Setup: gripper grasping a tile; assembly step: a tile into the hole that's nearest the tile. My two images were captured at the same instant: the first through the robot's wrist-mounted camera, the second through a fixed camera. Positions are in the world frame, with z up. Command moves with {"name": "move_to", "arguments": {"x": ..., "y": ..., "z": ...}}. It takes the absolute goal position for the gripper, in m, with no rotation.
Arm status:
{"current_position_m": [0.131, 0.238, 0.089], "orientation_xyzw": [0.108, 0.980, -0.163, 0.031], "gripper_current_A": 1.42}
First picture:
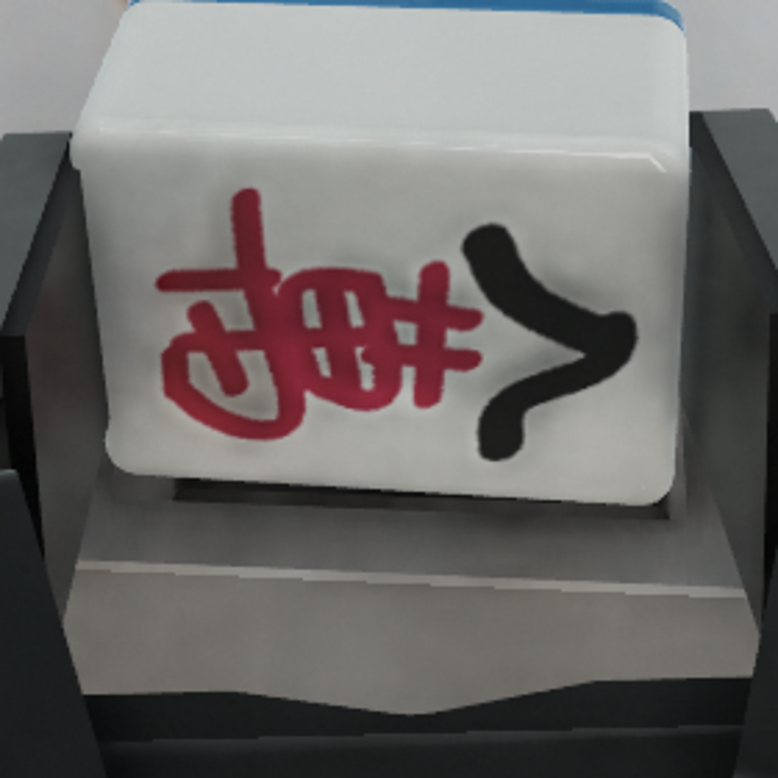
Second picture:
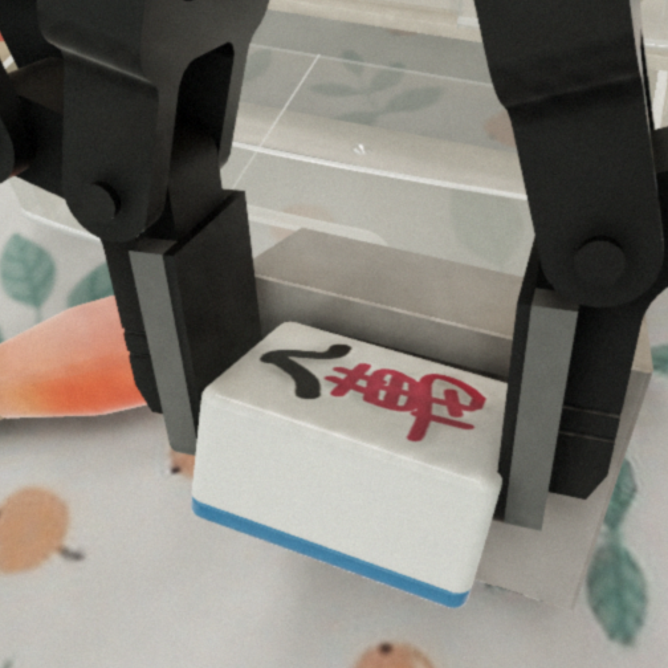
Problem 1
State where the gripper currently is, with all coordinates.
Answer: [0.131, 0.238, 0.089]
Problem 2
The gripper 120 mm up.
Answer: {"name": "move_to", "arguments": {"x": 0.131, "y": 0.238, "z": 0.209}}
